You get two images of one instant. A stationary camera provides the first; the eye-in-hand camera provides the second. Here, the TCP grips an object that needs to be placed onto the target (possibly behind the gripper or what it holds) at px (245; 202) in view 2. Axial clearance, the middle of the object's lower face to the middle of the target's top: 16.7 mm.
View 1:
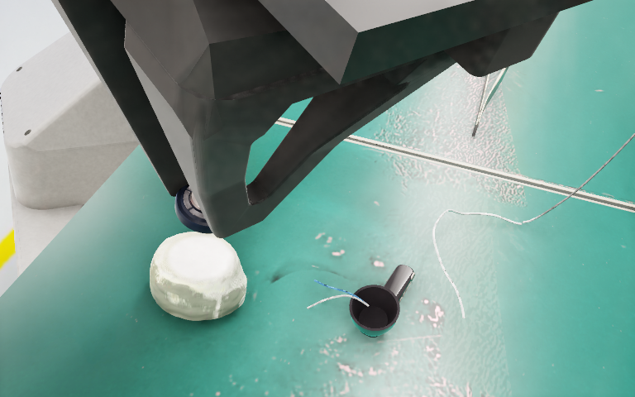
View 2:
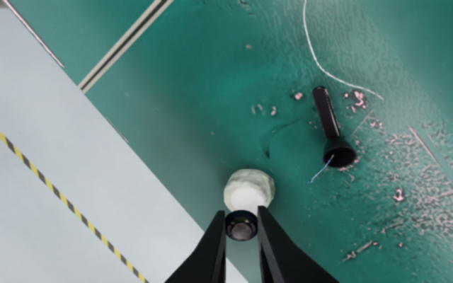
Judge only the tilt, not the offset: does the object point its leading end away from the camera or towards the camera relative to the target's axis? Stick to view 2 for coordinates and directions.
Away
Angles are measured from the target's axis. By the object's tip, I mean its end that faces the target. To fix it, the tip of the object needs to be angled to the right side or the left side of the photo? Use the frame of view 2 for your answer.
It needs to be angled to the right side.
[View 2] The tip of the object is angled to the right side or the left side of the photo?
It is angled to the left side.
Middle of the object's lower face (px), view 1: (205, 209)
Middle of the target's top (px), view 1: (196, 255)
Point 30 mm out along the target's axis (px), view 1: (197, 167)
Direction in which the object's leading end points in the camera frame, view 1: [-0.27, 0.63, 0.73]
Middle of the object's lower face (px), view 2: (241, 223)
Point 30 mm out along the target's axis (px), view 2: (231, 249)
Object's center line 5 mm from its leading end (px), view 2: (241, 231)
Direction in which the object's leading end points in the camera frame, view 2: [0.02, -0.44, 0.90]
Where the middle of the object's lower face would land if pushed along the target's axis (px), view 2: (247, 200)
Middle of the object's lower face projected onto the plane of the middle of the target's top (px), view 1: (204, 255)
